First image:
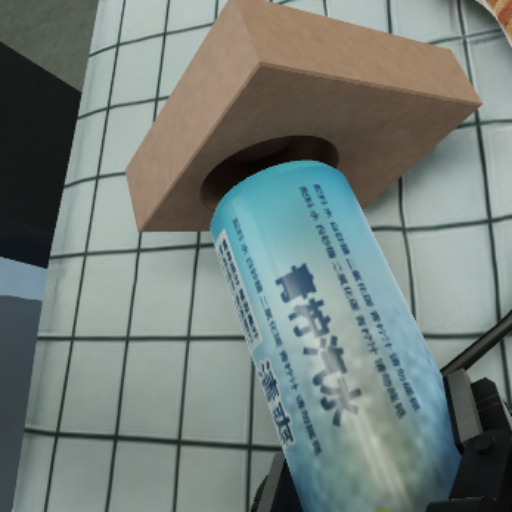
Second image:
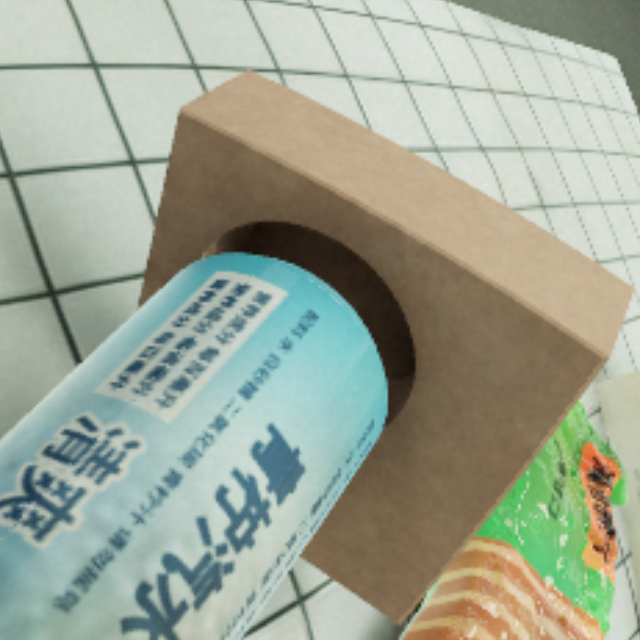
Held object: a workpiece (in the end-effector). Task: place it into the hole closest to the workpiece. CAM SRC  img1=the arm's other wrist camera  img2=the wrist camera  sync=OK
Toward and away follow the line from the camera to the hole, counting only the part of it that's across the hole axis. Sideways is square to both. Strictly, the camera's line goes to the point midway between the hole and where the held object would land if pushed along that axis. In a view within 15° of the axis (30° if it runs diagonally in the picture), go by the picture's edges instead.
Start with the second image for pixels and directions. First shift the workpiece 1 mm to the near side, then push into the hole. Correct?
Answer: Not yet. That move goes the wrong way. Swing the workpiece's tail end 2.1° to the near side, pivoting on its leading end. Shift the workpiece 1 mm to the far side. Then push it straight in.
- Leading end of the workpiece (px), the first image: (275, 197)
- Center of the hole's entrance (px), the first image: (271, 179)
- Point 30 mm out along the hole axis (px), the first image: (295, 250)
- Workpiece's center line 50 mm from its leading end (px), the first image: (327, 323)
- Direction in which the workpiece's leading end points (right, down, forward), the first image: [-0.36, -0.80, 0.47]
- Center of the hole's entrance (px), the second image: (297, 337)
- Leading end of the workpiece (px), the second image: (280, 353)
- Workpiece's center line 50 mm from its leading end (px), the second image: (146, 509)
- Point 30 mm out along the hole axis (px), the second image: (226, 413)
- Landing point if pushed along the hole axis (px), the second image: (298, 334)
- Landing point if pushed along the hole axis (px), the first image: (269, 179)

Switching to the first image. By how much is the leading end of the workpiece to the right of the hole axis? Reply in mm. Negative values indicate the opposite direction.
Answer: -1
